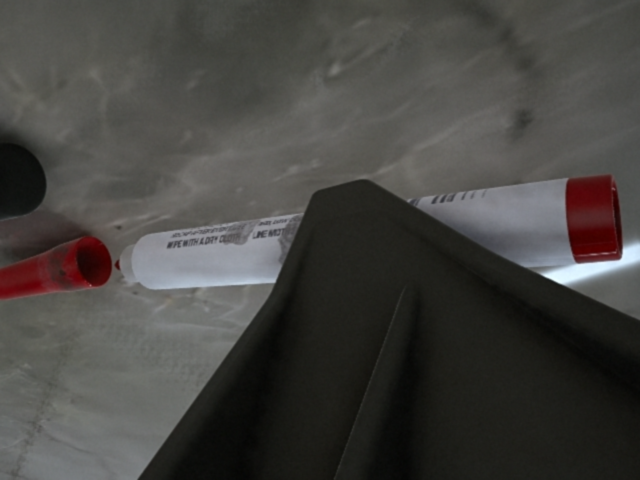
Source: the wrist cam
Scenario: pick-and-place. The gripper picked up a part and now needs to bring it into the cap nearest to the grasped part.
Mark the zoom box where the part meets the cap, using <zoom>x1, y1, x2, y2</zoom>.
<zoom>20, 180, 210, 370</zoom>
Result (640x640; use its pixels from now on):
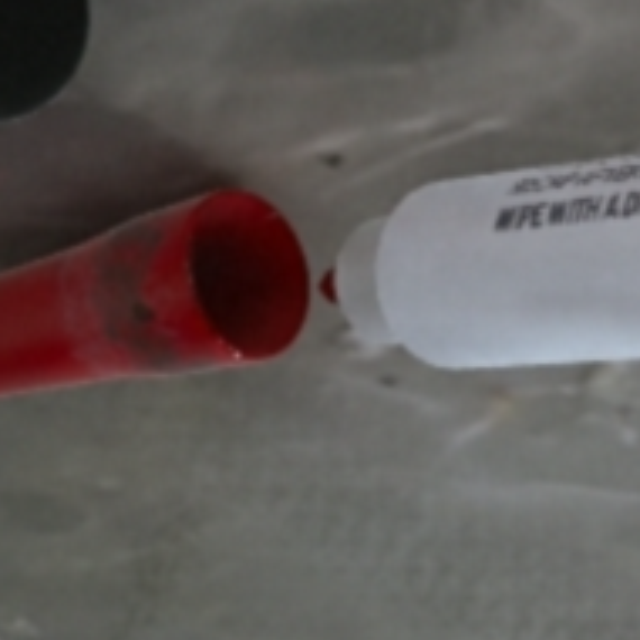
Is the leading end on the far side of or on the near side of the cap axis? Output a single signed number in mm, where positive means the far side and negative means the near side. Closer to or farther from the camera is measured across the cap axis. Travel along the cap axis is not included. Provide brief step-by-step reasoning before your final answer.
Leading end at (321, 287), cap at (250, 273)
Gap along the axis ≈ 6.9 mm
Pushed straight in, it lands at (251, 304)
Its miss has a component of 7.1 px to the near side
Scale that way ≈ 8.99 px/mm
Offset = 7.1 / 8.99 = 0.8 mm
Final answer: -0.8
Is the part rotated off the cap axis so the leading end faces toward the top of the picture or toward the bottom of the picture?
up
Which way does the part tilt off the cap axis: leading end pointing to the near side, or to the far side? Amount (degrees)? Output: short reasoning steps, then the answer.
Leading end at (321, 287)
20 mm back along its center line: (498, 270)
If it were straight, that would be at (535, 234)
The difference has a component of 37.5 px to the near side
At about 7.9 px/mm, that's 37.5 / 7.9 = 4.7 mm
Its rear end leans asin(4.7 / 20) = 14° that way, so its leading end points to the far side
Final answer: far side, 14°
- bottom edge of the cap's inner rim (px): (271, 350)
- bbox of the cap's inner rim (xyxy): [189, 195, 307, 351]
